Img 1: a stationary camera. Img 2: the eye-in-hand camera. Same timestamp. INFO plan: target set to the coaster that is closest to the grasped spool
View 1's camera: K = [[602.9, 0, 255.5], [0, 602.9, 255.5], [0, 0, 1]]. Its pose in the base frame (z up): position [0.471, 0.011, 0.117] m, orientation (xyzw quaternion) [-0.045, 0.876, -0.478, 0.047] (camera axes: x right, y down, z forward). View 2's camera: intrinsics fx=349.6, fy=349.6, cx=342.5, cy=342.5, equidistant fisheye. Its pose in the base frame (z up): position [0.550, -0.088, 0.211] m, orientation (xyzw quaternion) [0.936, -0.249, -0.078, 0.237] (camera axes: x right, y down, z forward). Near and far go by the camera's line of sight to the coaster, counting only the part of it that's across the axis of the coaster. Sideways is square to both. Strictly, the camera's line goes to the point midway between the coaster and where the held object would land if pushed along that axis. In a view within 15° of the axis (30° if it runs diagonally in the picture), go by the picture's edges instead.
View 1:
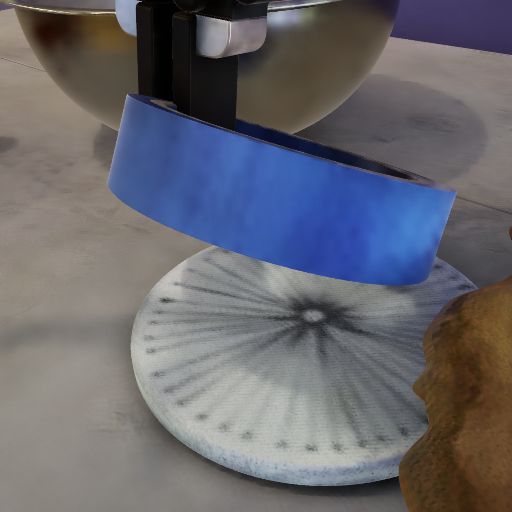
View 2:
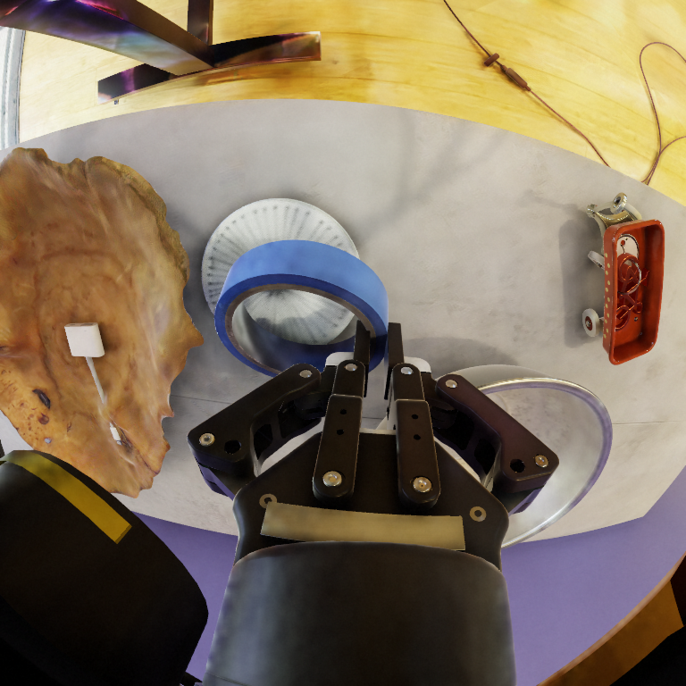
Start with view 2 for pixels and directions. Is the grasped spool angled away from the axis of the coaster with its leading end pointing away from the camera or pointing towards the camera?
towards

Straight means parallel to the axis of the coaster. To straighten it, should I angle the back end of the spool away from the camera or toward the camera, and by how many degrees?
Toward the camera, 24.5 degrees
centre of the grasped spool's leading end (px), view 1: (270, 222)
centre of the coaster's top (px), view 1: (313, 316)
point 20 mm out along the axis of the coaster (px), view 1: (314, 257)
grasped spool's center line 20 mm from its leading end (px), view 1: (289, 155)
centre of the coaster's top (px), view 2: (278, 283)
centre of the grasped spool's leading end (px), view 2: (305, 306)
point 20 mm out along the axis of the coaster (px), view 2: (271, 294)
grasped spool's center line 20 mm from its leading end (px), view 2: (299, 334)
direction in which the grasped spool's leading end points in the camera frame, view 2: [0.09, -0.81, 0.58]
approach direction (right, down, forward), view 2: [0.03, -0.48, 0.88]
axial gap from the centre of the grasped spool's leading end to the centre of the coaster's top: 22 mm
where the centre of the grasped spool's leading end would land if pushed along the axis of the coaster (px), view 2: (309, 292)
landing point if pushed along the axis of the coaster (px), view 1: (271, 283)
